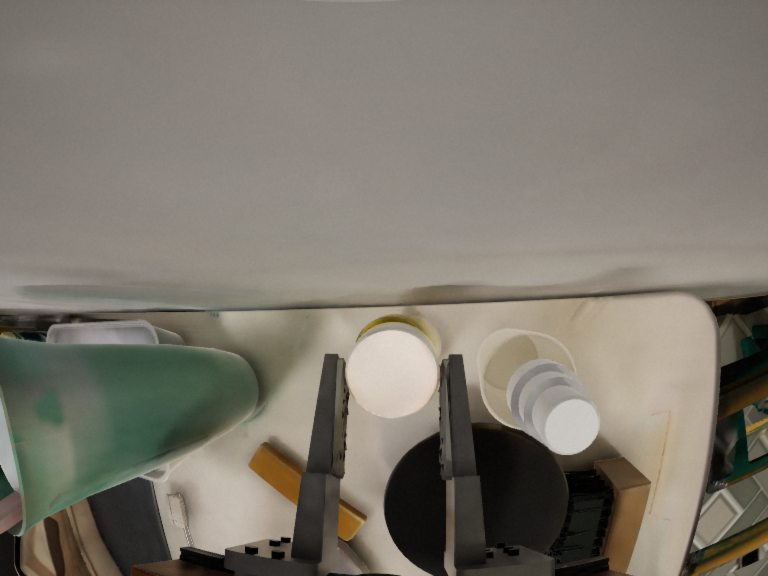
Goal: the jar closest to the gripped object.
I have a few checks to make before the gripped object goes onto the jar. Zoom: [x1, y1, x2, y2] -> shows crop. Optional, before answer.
[290, 270, 490, 470]
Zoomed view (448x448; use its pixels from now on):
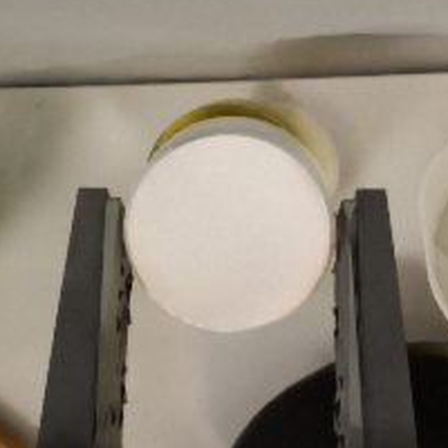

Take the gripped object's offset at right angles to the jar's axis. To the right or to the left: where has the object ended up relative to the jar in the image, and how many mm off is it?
To the right, 7.4 mm

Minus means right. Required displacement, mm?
7.4 mm

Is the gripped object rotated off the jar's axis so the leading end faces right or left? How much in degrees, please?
left, 9°

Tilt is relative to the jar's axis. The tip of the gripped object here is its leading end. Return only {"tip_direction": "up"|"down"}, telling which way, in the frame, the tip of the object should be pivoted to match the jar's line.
{"tip_direction": "down"}

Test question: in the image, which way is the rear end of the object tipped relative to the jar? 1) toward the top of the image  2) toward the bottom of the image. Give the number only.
2

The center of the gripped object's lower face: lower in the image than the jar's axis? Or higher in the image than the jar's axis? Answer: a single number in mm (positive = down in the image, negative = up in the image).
1.8

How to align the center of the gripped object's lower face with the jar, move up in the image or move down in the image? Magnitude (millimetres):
up, 1.8 mm

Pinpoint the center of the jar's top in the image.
[210, 193]

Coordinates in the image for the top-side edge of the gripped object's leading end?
[232, 115]

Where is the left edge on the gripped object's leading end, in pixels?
[135, 214]

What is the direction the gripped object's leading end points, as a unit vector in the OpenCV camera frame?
[0.07, -0.02, 1.00]

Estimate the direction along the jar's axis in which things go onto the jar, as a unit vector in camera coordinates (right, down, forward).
[0.23, 0.09, 0.97]

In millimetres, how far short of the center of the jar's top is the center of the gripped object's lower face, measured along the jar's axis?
Hard to tell from nearly end-on: probably 8 to 24 mm. A side view would help.

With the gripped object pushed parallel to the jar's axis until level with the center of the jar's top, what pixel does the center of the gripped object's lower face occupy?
[251, 203]
